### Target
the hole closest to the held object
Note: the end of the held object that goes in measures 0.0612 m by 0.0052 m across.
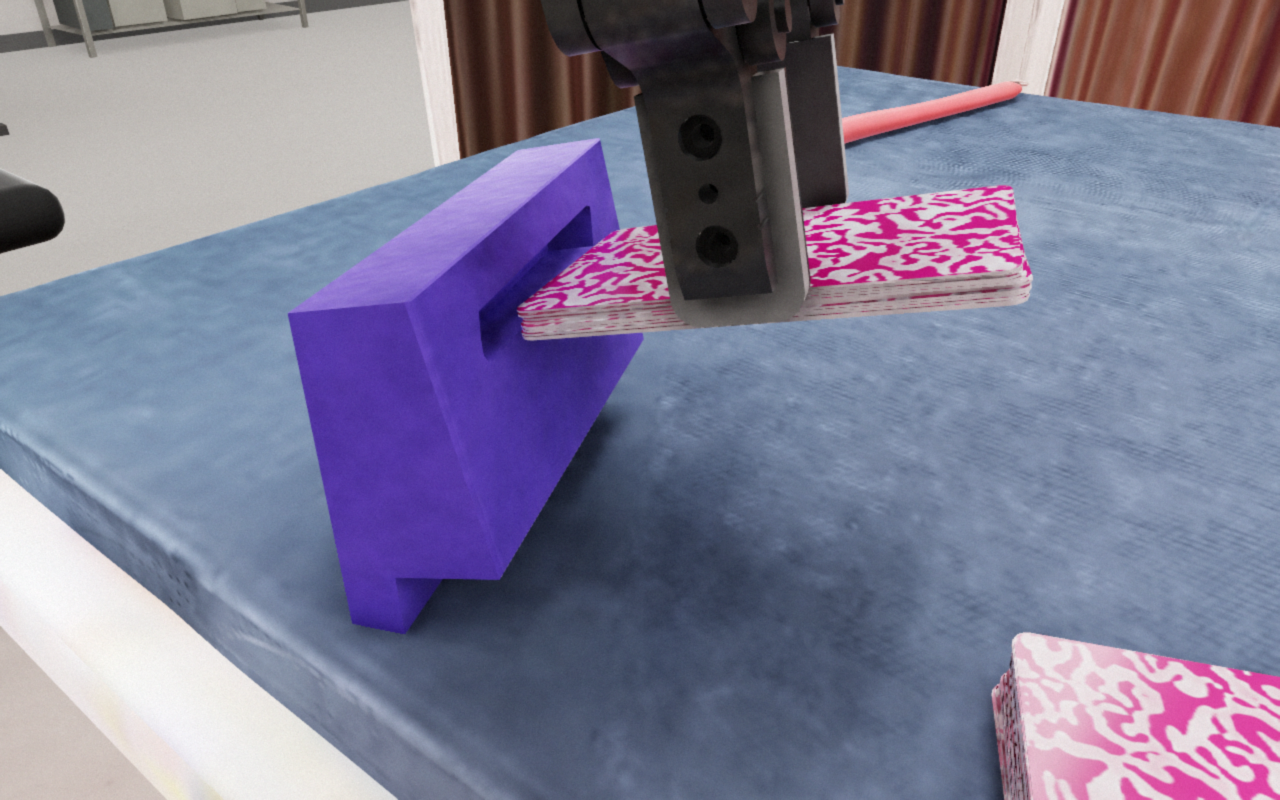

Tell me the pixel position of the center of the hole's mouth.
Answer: [544, 273]

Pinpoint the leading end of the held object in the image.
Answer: [566, 278]

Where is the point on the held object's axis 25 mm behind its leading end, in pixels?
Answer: [680, 267]

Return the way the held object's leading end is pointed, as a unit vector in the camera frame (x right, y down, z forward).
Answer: [-0.94, 0.05, 0.34]

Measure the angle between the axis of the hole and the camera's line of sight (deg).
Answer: 66

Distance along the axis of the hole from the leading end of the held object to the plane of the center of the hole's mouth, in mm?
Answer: 3.9 mm

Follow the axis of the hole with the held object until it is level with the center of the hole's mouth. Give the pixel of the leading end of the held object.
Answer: [550, 280]

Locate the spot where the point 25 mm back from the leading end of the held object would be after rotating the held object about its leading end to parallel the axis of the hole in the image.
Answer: [680, 267]

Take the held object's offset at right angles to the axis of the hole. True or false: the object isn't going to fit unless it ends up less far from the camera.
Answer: True

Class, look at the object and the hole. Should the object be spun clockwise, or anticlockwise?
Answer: anticlockwise

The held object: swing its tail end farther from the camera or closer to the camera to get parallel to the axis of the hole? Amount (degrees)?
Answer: 1 degree farther

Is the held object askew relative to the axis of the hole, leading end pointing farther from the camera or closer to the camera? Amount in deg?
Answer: 1 degree farther
